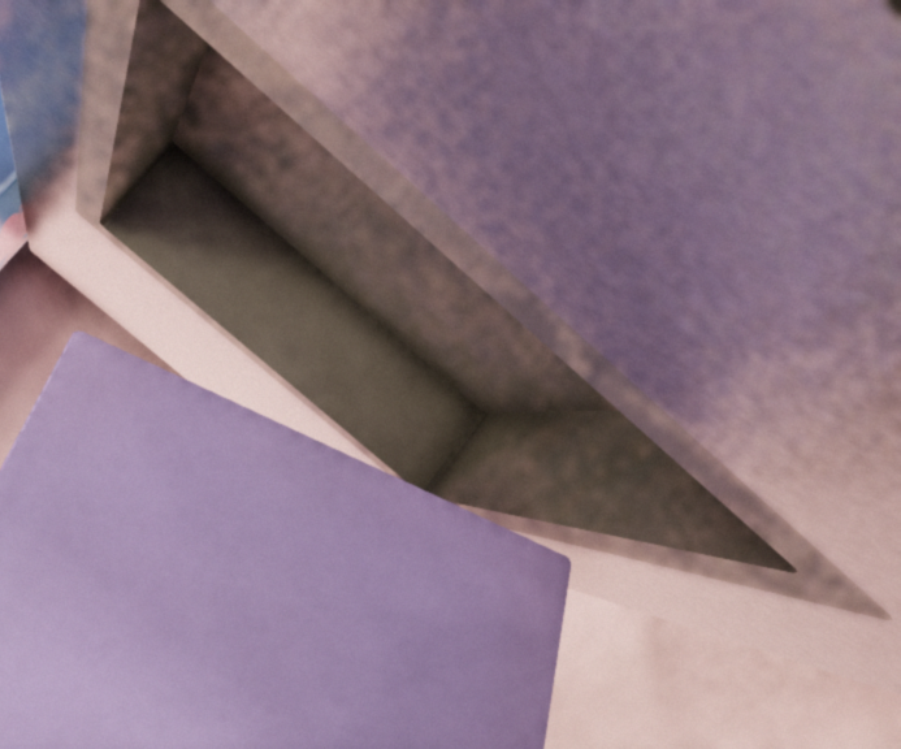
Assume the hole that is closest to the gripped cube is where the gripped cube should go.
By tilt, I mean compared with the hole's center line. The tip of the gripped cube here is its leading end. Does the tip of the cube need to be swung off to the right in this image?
Yes.
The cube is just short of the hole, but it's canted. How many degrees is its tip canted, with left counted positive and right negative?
+17.8°
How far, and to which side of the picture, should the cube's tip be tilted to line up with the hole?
17.8° to the right
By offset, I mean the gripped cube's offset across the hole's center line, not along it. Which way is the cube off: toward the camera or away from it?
Away from the camera, 31 mm.
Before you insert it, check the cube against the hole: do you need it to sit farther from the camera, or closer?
Closer
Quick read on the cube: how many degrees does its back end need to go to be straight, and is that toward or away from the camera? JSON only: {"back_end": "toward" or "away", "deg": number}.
{"back_end": "away", "deg": 15.4}
